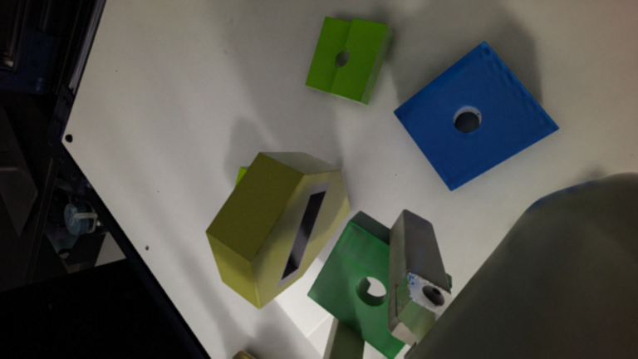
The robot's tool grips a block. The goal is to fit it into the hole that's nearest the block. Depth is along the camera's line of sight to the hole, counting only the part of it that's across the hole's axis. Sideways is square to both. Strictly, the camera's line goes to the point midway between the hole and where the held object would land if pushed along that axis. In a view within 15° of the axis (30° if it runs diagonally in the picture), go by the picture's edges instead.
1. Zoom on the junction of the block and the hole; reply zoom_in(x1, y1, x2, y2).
zoom_in(230, 160, 400, 330)
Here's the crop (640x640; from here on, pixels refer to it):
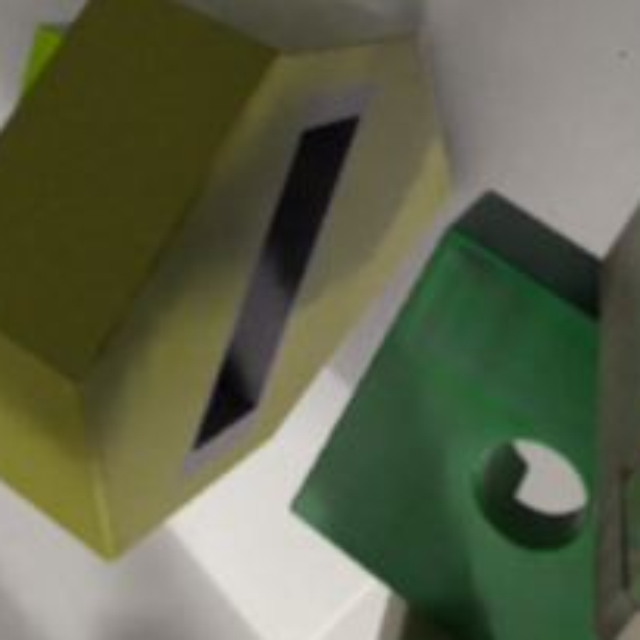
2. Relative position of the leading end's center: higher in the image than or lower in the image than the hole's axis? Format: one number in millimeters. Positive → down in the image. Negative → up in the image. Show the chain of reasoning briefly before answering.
Leading end at (387, 349), hole at (277, 282)
Gap along the axis ≈ 22.4 mm
Pushed straight in, it lands at (275, 284)
Its miss has a component of 2.6 px down in the image
Scale that way ≈ 5.95 px/mm
Offset = 2.6 / 5.95 = 0.4 mm
=> +0.4
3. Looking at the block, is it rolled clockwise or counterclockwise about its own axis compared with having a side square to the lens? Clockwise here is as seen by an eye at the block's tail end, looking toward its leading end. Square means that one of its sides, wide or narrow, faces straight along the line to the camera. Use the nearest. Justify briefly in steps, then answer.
Across its leading end, its midline runs from (313, 479) to (469, 203)
Square to the camera, that would run from (282, 509) to (485, 198)
So it's rolled about 32° counterclockwise
=> Counterclockwise
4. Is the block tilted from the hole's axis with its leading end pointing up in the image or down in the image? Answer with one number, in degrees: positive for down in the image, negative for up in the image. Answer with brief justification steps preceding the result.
Leading end at (387, 349)
30 mm back along its center line: (546, 461)
If it were straight, that would be at (554, 446)
The difference has a component of 17.5 px down in the image
At about 6.65 px/mm, that's 17.5 / 6.65 = 2.6 mm
Its tail end leans asin(2.6 / 30) = 5° that way, so its leading end points up in the image
=> -5
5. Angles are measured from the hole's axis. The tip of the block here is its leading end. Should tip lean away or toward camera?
away
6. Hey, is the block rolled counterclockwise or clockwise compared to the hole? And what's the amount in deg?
3° counterclockwise
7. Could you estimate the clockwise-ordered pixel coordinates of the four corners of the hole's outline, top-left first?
(303, 130), (361, 114), (255, 408), (191, 454)
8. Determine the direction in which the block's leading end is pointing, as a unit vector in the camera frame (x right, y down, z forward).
[-0.81, -0.51, 0.28]
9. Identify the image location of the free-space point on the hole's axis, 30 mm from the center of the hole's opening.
(428, 370)
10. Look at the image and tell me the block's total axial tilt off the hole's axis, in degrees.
9
